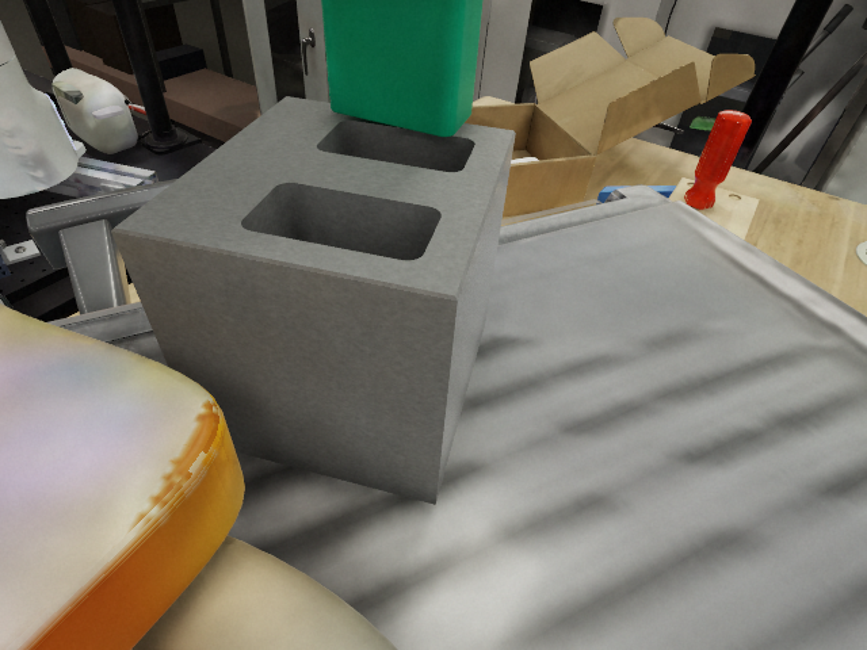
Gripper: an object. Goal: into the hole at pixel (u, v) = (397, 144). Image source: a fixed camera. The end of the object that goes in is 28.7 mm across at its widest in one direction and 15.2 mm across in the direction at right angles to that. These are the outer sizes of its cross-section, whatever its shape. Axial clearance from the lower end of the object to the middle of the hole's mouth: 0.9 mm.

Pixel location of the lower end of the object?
x=401, y=111

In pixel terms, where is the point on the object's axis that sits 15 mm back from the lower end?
x=402, y=37

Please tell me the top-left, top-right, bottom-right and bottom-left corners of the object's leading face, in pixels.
x=326, y=111, x=358, y=87, x=474, y=112, x=450, y=140

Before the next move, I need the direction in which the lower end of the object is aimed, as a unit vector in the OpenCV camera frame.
[-0.05, 0.71, 0.71]

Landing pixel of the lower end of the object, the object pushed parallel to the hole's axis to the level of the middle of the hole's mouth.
x=401, y=115

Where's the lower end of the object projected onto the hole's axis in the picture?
x=397, y=140

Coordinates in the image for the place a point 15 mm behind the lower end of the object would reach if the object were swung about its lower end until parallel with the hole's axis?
x=402, y=36

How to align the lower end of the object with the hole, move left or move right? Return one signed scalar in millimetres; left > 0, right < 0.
+0.8

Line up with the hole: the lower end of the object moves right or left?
left

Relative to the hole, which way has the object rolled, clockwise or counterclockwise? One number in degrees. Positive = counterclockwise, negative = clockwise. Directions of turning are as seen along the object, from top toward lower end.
-7.3

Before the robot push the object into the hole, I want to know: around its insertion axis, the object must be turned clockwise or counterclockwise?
Counterclockwise

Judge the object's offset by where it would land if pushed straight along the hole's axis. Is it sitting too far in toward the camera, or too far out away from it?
Too far out away from it

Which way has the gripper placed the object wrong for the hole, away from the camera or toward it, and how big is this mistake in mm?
Away from the camera, 14.7 mm.

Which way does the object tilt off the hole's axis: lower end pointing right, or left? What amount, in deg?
right, 0.1°

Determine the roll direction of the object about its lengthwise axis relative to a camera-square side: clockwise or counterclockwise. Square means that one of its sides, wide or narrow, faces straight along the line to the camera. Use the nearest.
clockwise

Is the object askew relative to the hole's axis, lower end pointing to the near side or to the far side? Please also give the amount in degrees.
far side, 2.1°
